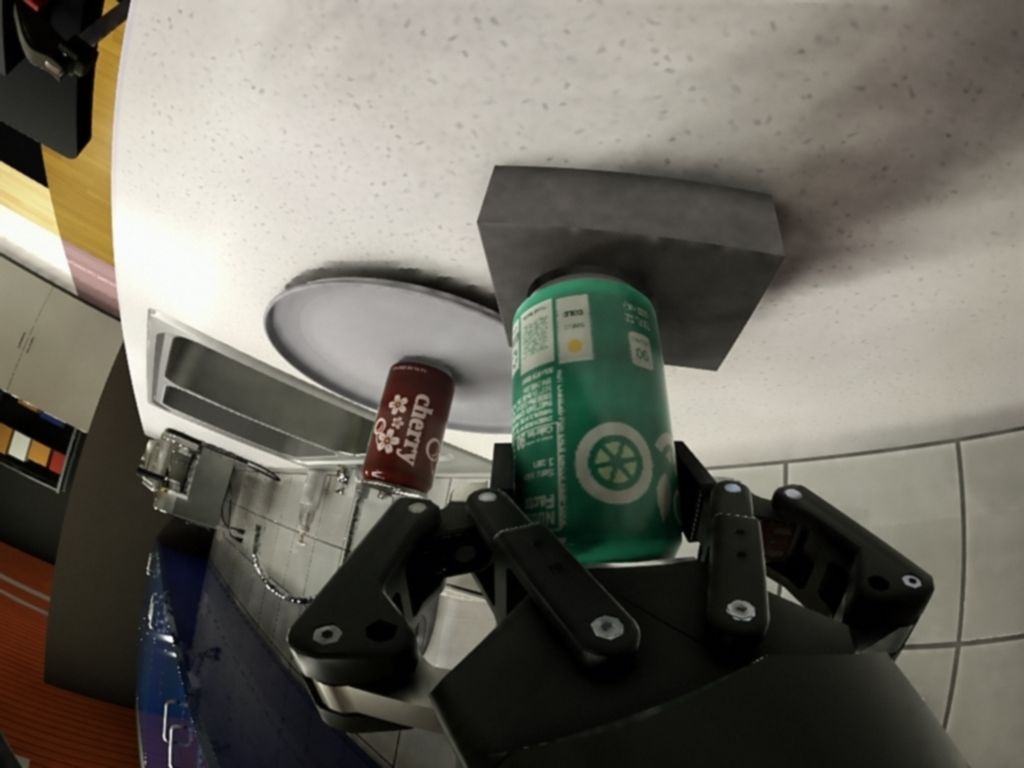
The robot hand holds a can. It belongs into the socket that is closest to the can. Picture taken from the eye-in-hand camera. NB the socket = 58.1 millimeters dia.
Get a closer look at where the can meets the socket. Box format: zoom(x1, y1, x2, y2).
zoom(280, 30, 890, 640)
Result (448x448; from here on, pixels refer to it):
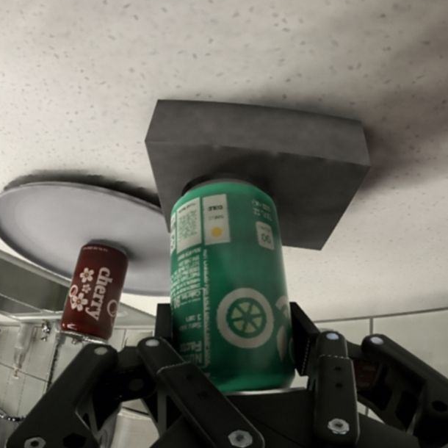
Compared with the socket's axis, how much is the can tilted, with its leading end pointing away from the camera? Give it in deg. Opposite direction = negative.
1
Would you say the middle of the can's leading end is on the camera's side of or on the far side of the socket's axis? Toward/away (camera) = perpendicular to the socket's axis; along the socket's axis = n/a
Camera's side
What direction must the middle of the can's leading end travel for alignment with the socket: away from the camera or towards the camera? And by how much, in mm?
12.7 mm away
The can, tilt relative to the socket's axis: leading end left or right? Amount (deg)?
10 degrees left
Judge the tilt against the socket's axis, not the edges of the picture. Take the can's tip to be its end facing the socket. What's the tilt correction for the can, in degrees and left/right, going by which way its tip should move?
10° right
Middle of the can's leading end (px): (222, 203)
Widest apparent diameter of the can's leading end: 84 px
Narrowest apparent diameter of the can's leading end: 47 px
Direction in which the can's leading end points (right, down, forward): [0.01, -0.91, 0.41]
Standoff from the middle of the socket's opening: 9.0 mm
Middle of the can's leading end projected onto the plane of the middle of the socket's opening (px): (224, 190)
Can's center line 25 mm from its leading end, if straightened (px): (217, 243)
